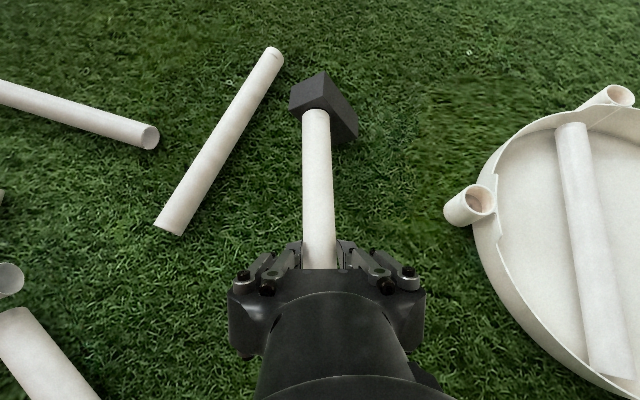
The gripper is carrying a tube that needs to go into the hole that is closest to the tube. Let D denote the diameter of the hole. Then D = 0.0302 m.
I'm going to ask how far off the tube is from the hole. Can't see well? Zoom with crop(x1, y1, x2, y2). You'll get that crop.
crop(250, 80, 370, 200)
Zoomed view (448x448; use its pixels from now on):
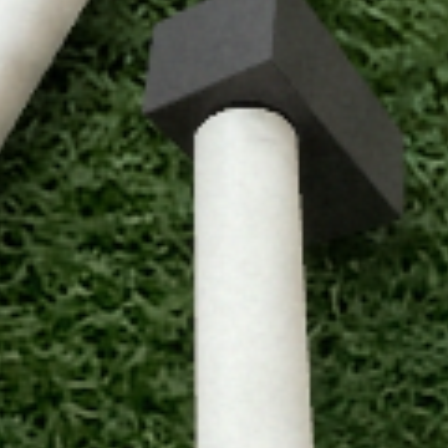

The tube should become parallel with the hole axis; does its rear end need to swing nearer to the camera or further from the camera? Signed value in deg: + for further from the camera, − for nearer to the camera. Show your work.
If it were straight, the tube would be seen about 51° from end-on
It's seen about 51° from end-on
Its rear end leans 51 - 51 = 0°
Answer: 0
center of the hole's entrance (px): (249, 136)
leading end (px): (245, 141)
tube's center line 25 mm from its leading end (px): (247, 214)
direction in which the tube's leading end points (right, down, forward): [-0.03, -0.93, 0.36]
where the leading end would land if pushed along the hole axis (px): (246, 130)
